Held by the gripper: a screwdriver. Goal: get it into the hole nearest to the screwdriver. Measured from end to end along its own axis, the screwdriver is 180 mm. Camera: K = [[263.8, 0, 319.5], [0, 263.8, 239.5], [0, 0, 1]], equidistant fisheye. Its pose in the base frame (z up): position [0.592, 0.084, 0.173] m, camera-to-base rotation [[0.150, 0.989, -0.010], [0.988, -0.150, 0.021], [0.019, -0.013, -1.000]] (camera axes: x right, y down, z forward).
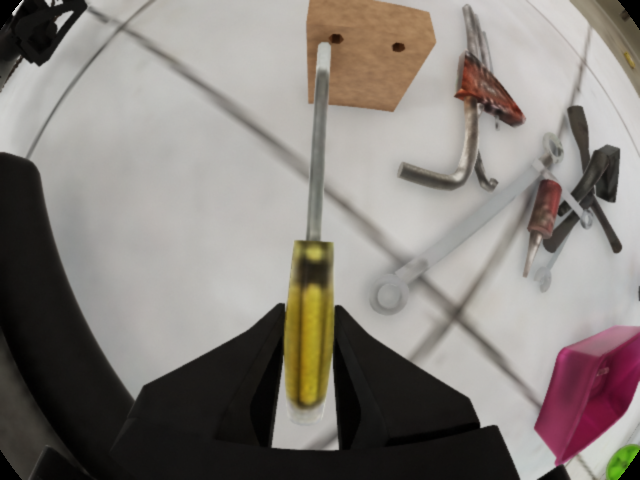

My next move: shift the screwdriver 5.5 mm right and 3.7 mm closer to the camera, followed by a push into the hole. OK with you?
Yes. It's already straight, so go ahead.

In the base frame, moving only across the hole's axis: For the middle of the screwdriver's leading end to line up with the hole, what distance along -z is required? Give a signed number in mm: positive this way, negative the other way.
-3.7

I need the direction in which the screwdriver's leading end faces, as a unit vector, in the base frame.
[-0.98, 0.20, -0.02]

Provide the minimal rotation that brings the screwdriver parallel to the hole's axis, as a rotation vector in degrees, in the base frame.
[0, 1, 0]

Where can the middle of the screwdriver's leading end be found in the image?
(324, 45)

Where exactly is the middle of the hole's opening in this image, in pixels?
(336, 38)

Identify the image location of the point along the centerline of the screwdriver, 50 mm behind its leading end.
(318, 129)

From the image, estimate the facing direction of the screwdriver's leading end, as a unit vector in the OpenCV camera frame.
[0.06, -1.00, 0.03]

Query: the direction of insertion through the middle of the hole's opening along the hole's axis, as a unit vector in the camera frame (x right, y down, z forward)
[0.06, -1.00, 0.01]

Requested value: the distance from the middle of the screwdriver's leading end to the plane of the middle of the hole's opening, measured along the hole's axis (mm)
2.0 mm

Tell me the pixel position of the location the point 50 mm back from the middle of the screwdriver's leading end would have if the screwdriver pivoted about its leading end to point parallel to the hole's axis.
(318, 130)

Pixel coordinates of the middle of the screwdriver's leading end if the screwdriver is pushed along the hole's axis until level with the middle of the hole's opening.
(324, 42)

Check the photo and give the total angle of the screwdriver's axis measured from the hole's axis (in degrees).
1°
